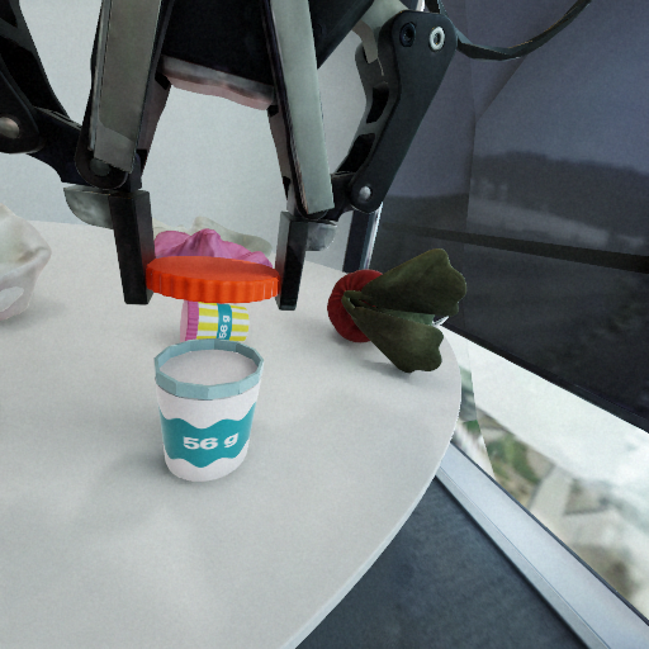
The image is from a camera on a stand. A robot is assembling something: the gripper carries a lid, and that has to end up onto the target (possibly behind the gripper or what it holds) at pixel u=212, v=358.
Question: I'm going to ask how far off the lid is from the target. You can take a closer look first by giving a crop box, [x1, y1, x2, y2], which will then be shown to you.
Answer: [80, 210, 310, 440]
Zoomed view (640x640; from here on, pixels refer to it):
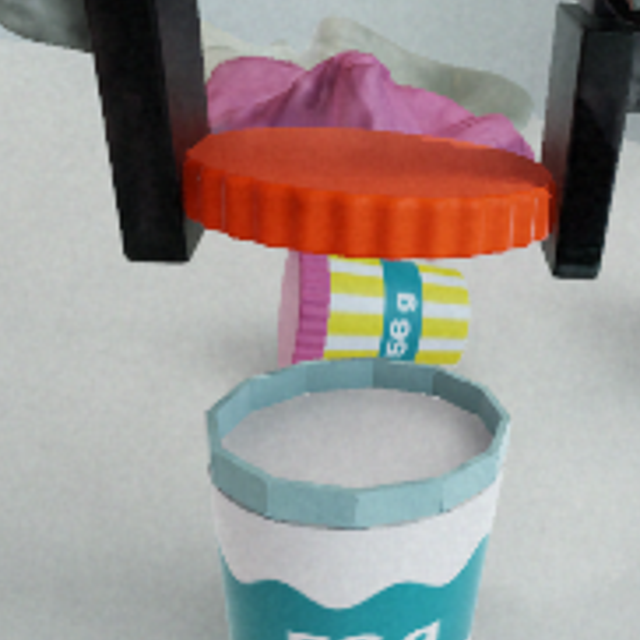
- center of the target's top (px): (366, 414)
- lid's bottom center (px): (381, 210)
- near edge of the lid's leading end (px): (379, 262)
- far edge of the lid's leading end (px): (382, 174)
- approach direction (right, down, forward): [-0.16, 0.93, 0.33]
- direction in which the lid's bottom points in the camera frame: [-0.13, 0.94, 0.33]
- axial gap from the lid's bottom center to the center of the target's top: 33.4 mm
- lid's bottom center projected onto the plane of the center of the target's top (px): (372, 412)

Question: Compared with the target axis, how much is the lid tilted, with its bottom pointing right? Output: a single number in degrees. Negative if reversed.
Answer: 1

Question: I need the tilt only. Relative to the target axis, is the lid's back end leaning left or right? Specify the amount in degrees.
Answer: left, 1°
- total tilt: 2°
